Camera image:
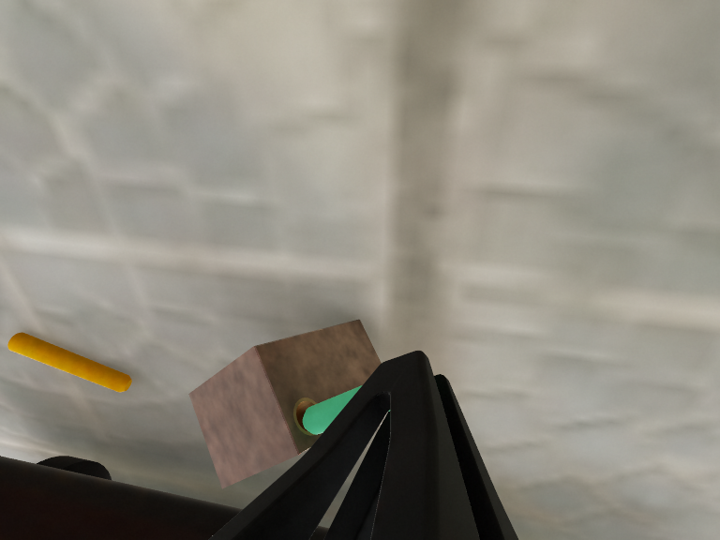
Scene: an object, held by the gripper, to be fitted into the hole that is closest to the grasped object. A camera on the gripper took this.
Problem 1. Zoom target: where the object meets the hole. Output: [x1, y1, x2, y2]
[240, 370, 340, 470]
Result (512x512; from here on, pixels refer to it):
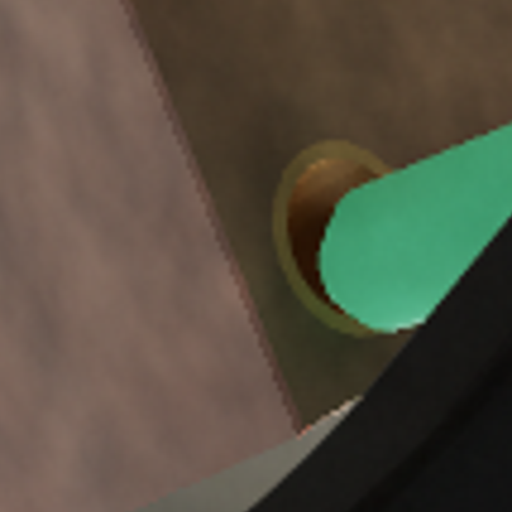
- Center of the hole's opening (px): (350,236)
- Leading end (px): (349,268)
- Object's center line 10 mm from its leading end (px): (467,224)
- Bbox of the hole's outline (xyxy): [287, 158, 410, 317]
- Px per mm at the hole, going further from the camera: 12.0
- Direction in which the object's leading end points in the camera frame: [-0.76, 0.43, 0.48]
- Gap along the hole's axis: 1 mm
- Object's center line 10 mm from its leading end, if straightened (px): (454,214)
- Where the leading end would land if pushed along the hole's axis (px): (338,273)
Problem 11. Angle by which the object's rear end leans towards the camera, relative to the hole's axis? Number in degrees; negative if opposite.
-4
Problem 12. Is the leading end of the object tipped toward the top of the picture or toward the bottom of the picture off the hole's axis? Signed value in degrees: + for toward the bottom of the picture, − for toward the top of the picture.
-5
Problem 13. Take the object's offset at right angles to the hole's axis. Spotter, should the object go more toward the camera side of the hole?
No
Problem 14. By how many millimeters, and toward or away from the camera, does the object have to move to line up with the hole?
2 mm away from the camera.
